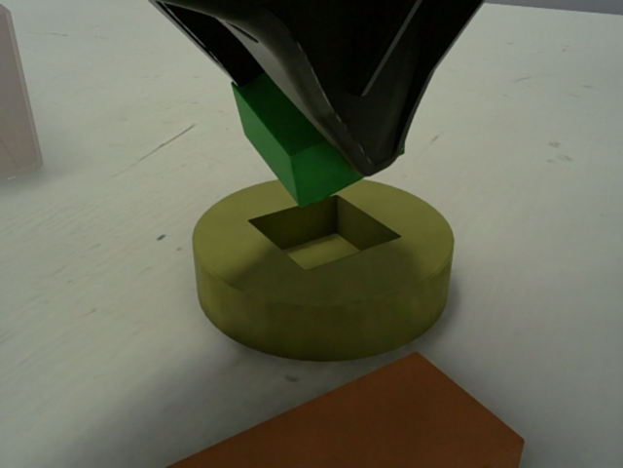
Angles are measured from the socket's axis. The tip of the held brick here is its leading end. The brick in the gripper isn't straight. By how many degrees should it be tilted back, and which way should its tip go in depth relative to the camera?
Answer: 25°, tip toward the camera
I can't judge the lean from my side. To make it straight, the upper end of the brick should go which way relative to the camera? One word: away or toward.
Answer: away
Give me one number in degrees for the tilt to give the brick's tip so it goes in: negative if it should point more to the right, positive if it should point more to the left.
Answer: +6°
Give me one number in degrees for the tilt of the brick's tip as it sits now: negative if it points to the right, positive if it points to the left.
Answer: -6°
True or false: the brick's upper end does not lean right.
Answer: true
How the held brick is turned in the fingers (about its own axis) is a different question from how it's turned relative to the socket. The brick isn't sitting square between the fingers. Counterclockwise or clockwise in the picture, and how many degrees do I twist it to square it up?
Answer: Counterclockwise, 13°
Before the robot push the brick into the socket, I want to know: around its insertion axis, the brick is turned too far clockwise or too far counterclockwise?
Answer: Too far clockwise
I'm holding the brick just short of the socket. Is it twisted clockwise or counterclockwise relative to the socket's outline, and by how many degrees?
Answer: Clockwise, 4 degrees.
